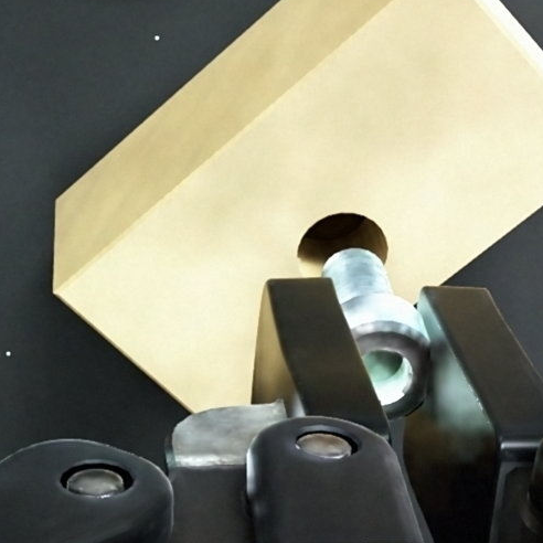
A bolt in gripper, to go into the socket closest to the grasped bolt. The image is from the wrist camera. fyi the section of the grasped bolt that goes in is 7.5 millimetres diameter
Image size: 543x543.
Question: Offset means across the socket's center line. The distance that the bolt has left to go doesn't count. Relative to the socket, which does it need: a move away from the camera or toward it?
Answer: away
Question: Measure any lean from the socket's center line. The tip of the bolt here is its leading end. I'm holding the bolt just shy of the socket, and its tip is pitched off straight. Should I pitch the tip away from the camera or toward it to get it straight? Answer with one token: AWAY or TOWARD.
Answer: TOWARD
